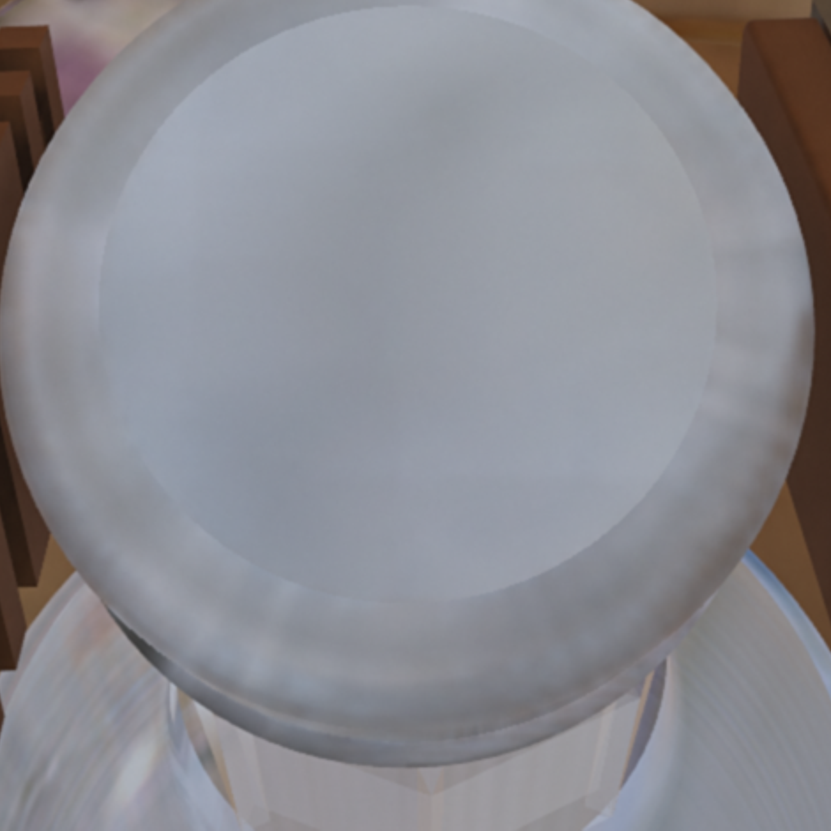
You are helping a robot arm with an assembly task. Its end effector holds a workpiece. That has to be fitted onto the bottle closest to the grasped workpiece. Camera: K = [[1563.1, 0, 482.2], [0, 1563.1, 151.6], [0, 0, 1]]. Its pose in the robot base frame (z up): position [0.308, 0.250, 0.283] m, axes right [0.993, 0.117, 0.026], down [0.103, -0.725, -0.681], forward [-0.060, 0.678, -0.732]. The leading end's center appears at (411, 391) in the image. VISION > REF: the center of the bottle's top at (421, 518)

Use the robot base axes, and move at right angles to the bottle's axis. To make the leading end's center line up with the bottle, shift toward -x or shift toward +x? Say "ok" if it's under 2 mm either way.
ok

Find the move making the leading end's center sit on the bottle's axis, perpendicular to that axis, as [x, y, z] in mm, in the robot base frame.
[0.8, -2.7, 0.0]

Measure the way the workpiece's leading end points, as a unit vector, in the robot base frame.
[-0.06, 0.37, -0.93]

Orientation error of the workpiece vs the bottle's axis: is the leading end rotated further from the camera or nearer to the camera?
further

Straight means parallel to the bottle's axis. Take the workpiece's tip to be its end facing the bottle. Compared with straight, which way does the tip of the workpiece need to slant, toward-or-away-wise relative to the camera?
Toward the camera

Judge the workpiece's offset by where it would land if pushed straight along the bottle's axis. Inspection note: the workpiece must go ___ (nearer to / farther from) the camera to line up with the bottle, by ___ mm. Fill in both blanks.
Nearer to, 3 mm

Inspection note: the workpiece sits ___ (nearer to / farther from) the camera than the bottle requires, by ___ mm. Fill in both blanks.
Farther from, 3 mm
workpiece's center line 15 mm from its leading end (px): (410, 299)
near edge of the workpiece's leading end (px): (413, 767)
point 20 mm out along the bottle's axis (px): (419, 232)
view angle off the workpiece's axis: 12°
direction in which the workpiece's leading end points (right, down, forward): [-0.04, 0.35, 0.93]
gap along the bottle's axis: 6 mm
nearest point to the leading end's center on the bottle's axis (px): (420, 446)
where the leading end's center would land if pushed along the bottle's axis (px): (412, 464)
